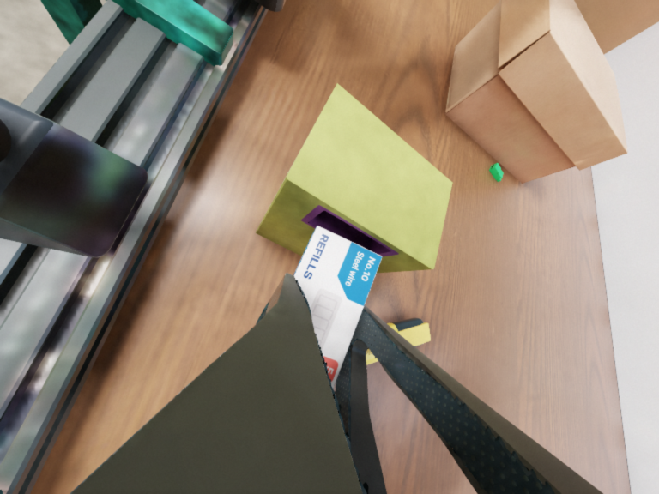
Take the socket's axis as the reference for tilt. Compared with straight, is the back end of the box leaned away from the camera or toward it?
Away from the camera

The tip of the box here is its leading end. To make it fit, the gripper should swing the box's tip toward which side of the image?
Left
